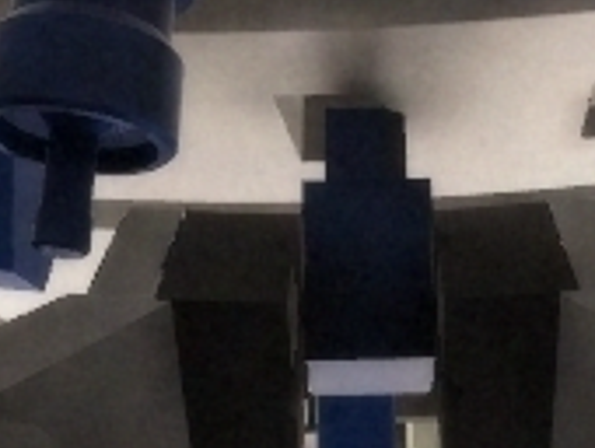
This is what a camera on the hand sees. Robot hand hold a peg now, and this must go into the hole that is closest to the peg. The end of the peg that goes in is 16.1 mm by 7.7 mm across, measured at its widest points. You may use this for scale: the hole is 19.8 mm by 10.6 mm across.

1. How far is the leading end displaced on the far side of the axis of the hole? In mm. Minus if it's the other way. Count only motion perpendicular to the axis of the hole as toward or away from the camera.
-2.9

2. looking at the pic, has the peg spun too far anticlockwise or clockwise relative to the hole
clockwise

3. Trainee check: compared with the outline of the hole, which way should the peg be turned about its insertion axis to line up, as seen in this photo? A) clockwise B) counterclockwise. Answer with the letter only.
B

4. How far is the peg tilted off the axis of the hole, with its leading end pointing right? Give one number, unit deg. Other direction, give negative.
0

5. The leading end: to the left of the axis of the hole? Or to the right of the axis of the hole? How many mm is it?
2.9 mm right

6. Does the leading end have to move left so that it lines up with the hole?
Yes
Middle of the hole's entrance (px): (337, 131)
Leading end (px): (365, 138)
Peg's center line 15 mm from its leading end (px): (368, 276)
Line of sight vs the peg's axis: 67 degrees
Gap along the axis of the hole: 2.0 mm
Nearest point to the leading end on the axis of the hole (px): (337, 148)
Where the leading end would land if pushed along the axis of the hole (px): (365, 121)
